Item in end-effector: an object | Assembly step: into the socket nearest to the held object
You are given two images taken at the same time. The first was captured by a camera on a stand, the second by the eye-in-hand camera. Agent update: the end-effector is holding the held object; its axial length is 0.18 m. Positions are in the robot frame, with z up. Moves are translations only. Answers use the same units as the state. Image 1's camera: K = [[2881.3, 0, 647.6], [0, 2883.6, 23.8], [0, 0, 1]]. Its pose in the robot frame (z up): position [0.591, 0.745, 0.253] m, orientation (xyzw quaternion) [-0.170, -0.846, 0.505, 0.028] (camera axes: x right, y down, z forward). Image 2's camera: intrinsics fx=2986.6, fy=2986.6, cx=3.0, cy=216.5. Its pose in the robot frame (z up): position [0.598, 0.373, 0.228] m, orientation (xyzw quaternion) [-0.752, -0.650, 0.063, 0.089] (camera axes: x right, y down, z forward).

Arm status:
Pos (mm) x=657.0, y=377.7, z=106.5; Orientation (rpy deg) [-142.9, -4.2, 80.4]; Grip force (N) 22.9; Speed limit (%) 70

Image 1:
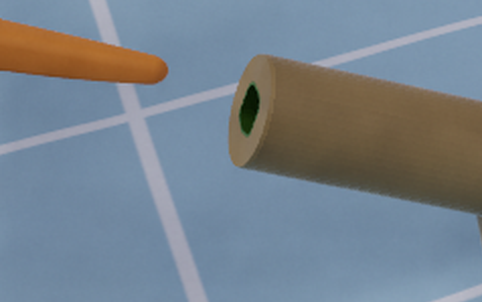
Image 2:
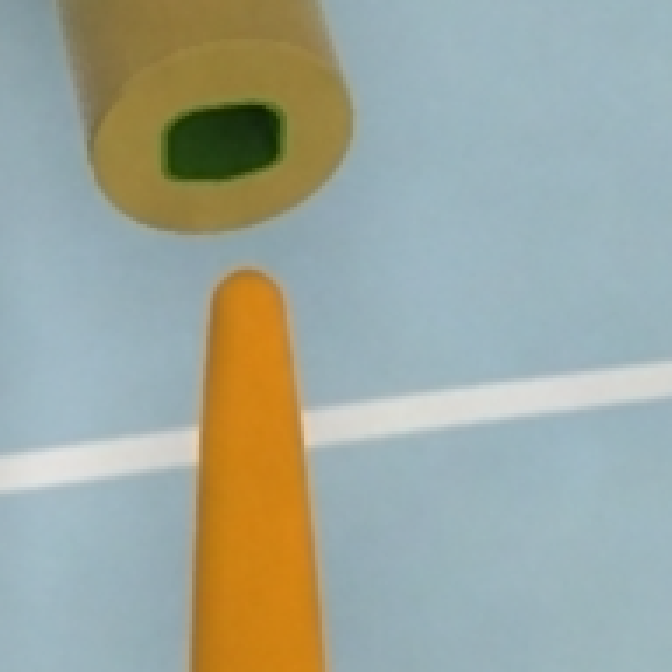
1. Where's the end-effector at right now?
x=657.0, y=377.7, z=106.5
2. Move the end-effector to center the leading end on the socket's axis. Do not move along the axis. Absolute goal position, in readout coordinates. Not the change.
x=658.3, y=378.7, z=104.3
